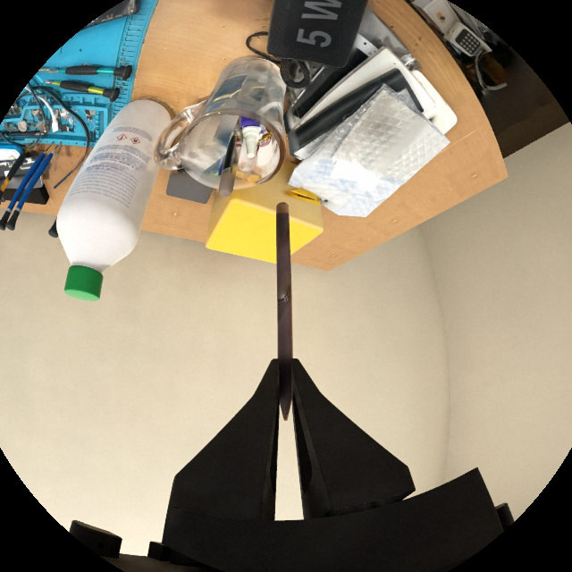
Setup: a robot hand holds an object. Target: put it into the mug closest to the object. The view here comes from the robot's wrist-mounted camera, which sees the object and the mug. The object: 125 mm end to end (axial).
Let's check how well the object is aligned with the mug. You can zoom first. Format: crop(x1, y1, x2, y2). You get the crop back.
crop(160, 0, 440, 280)
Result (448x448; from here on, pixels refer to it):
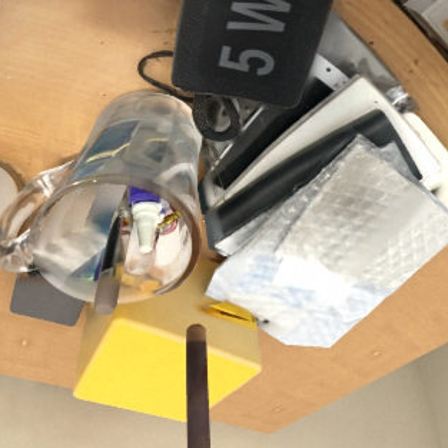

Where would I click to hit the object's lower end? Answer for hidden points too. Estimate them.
[196, 327]

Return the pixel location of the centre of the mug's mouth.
[112, 250]

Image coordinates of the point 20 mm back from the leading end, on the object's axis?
[196, 369]

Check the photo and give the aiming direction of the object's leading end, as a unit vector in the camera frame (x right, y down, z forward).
[-0.02, -0.95, 0.31]

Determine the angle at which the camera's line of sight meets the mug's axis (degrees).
39

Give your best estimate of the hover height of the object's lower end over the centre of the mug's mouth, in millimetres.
29.3

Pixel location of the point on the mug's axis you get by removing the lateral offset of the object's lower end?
[103, 299]

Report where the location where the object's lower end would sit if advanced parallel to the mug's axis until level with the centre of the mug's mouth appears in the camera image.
[195, 278]

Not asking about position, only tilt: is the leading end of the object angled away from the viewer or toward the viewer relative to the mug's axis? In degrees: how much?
1 degree toward

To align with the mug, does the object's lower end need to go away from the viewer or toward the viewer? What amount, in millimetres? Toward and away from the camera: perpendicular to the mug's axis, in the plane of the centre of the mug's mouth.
14.0 mm toward
